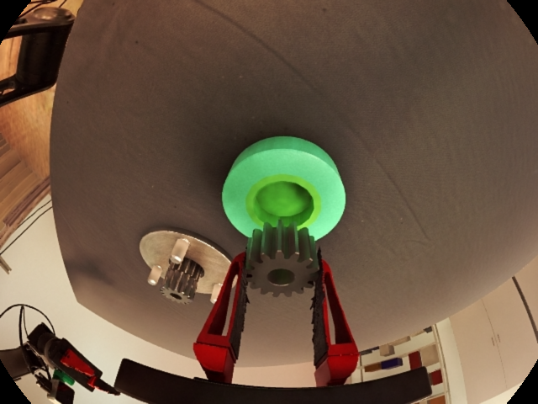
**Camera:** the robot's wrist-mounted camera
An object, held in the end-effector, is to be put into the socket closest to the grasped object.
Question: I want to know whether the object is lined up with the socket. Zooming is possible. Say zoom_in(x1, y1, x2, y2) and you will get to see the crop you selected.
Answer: zoom_in(190, 150, 370, 330)
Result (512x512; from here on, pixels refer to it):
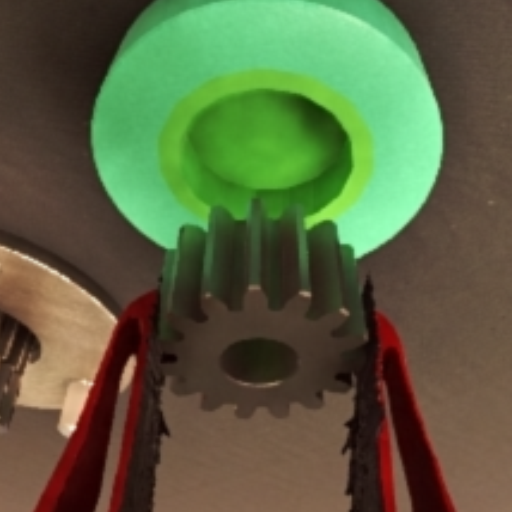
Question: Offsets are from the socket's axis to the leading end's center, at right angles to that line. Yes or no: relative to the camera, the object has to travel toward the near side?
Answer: Yes
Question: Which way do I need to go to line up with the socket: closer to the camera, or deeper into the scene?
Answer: Closer to the camera.
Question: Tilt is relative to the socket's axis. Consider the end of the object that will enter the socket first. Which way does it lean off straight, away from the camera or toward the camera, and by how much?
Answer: Away from the camera, 5.5°
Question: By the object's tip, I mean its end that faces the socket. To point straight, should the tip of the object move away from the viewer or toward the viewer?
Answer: toward
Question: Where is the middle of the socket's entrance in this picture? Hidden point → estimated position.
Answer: (265, 162)
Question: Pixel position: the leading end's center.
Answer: (260, 272)
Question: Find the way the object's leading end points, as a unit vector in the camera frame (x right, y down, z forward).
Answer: [0.05, -0.54, 0.84]
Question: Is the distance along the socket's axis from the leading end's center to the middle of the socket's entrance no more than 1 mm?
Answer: No
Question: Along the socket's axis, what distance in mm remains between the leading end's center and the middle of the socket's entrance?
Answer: 35.7 mm
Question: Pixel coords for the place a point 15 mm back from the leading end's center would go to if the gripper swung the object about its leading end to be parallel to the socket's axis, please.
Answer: (257, 327)
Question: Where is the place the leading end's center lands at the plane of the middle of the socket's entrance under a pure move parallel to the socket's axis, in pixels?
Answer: (265, 168)
